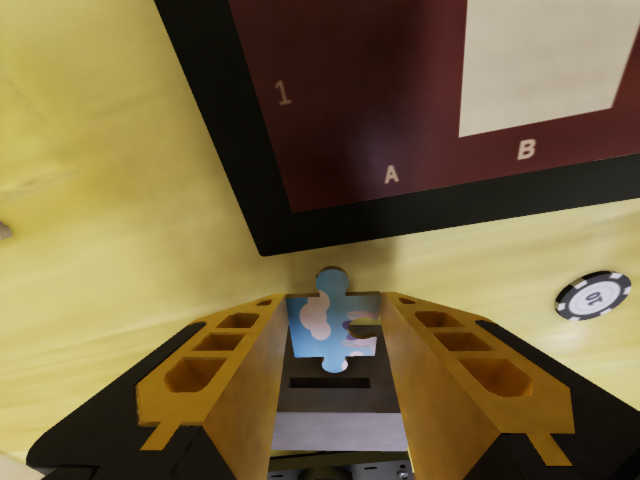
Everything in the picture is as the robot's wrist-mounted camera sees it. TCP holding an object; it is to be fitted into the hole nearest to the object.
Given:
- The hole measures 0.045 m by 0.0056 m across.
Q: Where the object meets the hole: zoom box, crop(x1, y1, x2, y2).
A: crop(280, 250, 450, 420)
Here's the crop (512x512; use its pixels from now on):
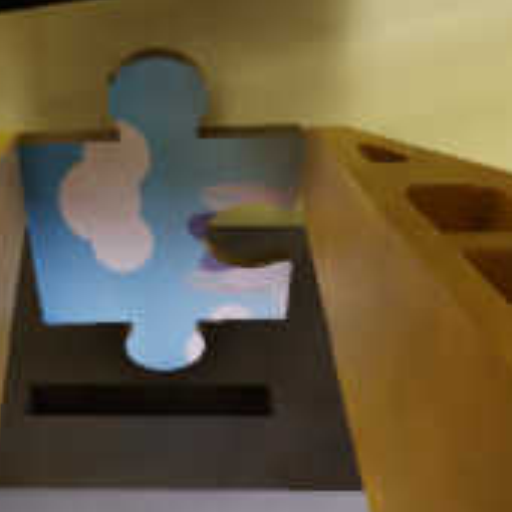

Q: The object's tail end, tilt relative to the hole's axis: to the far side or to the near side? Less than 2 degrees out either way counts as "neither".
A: neither

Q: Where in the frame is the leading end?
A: x=165, y=362

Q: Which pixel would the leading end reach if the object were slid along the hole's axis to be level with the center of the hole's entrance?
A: x=164, y=378

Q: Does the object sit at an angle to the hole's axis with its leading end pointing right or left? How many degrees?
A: Right, 2 degrees

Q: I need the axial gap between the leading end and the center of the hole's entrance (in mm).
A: 5.0 mm

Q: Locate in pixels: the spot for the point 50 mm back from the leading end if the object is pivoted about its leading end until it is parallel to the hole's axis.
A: x=171, y=161

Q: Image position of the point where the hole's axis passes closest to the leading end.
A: x=148, y=384

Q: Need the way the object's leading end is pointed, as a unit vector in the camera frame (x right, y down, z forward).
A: [0.05, 0.88, 0.46]

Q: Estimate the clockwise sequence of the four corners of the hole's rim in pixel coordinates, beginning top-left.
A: x=28, y=383, x=268, y=384, x=274, y=416, x=24, y=415

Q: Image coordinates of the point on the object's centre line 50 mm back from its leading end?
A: x=159, y=163

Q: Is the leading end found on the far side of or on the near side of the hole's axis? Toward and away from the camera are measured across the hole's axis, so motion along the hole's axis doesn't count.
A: Far side

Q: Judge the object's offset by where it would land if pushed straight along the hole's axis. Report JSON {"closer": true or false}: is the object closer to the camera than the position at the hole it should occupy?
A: {"closer": false}

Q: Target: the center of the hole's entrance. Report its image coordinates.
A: x=148, y=399

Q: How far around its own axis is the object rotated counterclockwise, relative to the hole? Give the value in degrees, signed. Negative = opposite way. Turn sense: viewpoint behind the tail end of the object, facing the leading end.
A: 0
